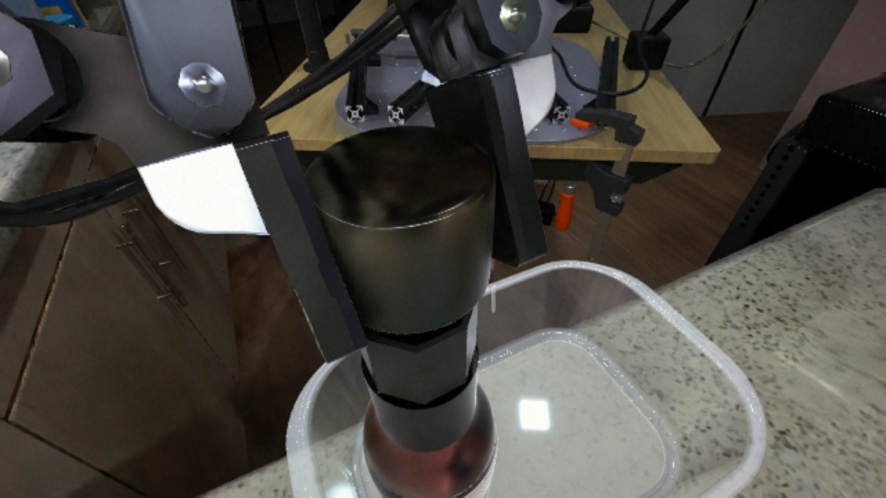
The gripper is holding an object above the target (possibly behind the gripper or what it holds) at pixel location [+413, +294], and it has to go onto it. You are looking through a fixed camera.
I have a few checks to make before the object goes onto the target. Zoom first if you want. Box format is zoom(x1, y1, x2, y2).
zoom(310, 80, 620, 390)
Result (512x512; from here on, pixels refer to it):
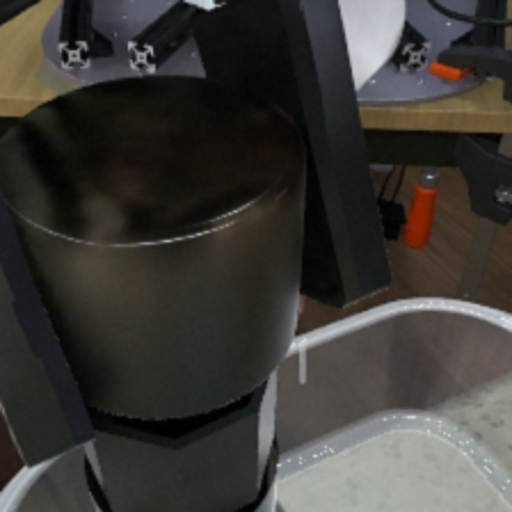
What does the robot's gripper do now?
Move the object 3.3 mm towards the camera. Then push it straight on.
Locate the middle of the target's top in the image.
[170, 354]
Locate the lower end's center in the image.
[167, 312]
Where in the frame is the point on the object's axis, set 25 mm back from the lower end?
[144, 145]
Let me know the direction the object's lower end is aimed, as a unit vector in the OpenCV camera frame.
[0.04, 0.74, 0.67]
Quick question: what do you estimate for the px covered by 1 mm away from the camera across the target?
5.8
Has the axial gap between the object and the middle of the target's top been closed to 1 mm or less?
No
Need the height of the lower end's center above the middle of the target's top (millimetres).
4.5 mm
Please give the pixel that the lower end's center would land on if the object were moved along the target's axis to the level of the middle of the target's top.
[170, 335]
